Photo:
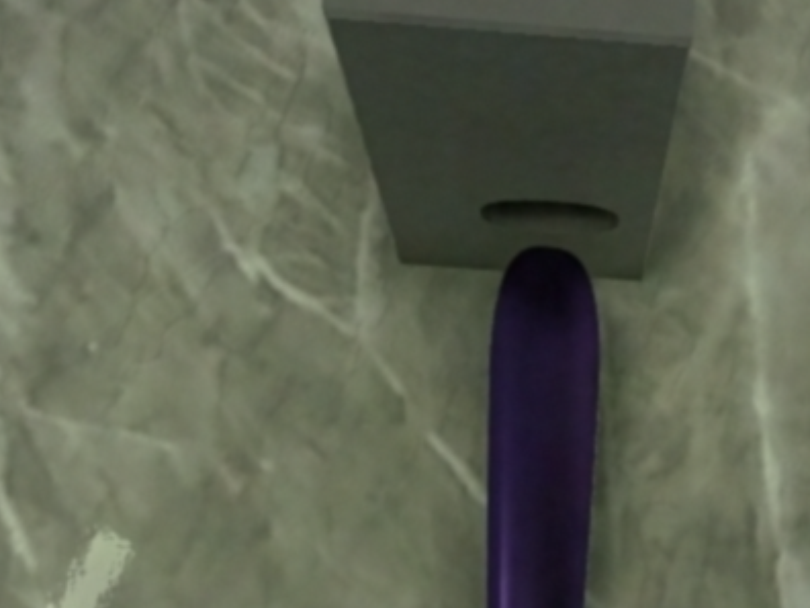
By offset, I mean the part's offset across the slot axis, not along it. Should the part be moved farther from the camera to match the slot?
Yes
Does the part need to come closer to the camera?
No.
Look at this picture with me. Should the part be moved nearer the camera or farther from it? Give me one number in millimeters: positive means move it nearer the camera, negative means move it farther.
-4.5 mm
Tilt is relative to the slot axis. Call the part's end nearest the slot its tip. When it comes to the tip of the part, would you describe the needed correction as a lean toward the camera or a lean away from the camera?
Toward
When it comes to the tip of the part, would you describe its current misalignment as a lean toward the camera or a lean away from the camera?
Away
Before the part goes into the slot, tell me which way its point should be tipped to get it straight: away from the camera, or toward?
Toward
